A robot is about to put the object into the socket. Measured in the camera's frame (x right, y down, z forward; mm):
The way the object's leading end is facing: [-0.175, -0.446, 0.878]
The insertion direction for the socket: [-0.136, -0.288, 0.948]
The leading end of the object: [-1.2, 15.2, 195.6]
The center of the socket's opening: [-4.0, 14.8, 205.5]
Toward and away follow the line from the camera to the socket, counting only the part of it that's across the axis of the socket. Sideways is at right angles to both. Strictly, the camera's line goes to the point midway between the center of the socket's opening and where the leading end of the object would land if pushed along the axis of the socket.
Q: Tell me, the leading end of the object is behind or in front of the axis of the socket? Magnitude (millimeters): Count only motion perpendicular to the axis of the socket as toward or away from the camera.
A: In front, 2.0 mm

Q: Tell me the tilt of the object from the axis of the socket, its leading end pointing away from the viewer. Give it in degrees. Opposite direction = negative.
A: -10

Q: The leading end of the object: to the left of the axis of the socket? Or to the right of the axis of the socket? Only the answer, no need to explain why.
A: Right
